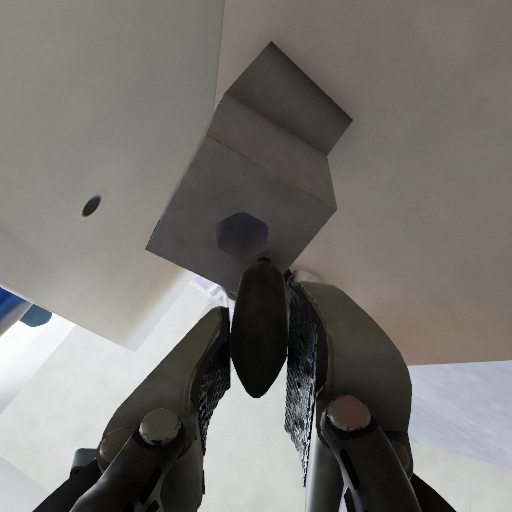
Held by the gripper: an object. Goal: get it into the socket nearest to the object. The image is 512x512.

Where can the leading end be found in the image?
(263, 262)
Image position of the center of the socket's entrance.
(242, 236)
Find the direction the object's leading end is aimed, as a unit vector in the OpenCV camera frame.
[0.05, -0.64, 0.76]
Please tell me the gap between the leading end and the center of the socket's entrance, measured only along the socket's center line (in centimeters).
0.27
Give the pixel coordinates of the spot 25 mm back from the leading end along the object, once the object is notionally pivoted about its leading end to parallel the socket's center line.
(260, 306)
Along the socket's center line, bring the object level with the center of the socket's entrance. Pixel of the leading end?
(264, 257)
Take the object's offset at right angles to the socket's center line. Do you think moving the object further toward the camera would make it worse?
No
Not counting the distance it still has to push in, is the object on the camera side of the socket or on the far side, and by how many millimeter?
On the far side, 8.6 mm.
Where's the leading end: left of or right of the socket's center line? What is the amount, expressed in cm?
0.92 cm right
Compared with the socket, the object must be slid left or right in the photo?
Left
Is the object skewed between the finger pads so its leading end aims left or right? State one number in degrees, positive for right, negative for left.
1.0
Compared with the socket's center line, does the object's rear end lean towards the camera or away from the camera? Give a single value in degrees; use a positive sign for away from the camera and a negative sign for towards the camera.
3.8
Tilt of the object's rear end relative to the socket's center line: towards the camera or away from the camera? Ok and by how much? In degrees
3.8° away
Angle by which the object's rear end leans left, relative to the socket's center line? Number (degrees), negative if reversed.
-0.9
